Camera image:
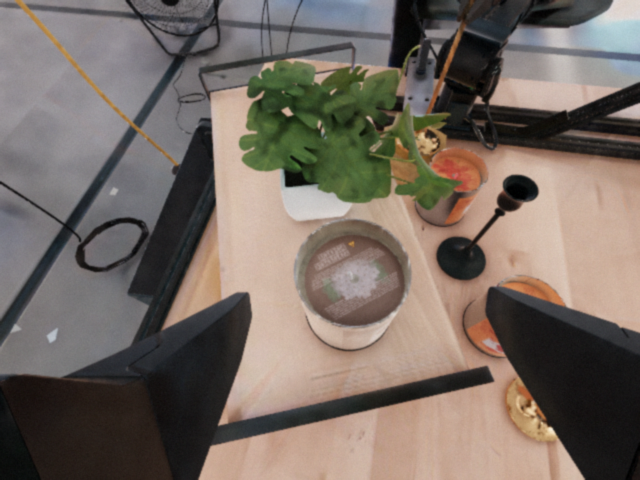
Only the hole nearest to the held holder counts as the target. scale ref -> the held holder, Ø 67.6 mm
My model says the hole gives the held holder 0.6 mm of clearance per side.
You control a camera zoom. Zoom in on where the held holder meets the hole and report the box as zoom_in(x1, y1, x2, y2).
zoom_in(290, 0, 580, 290)
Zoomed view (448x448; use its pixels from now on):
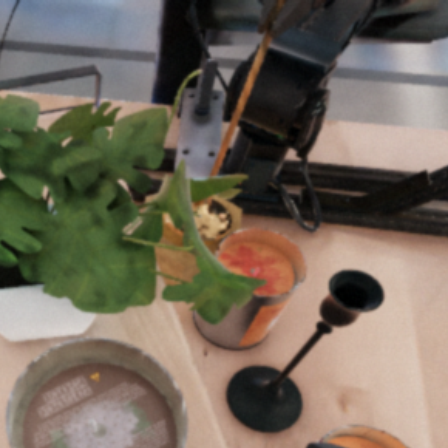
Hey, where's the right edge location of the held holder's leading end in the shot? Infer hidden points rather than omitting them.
(230, 227)
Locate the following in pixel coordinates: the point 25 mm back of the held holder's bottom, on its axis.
(204, 196)
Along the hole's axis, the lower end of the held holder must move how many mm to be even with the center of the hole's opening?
14.7 mm
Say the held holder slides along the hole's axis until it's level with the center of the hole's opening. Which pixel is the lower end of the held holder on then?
(193, 228)
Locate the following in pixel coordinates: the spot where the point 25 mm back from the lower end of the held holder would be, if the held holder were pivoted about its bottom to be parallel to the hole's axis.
(202, 198)
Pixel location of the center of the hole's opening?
(190, 222)
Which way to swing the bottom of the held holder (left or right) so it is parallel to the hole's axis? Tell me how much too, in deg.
right, 4 degrees
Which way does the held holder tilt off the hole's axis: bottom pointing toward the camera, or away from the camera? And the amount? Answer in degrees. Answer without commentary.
toward, 9 degrees
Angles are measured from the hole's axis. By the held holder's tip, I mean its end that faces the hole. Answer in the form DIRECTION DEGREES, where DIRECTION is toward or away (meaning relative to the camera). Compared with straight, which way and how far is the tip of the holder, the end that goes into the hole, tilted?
toward 9
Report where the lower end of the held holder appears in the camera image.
(196, 218)
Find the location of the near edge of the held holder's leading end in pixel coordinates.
(190, 239)
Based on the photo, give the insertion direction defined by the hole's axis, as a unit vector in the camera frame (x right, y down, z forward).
[0.05, 0.46, 0.89]
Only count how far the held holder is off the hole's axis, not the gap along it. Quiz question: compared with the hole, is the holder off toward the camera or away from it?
Toward it
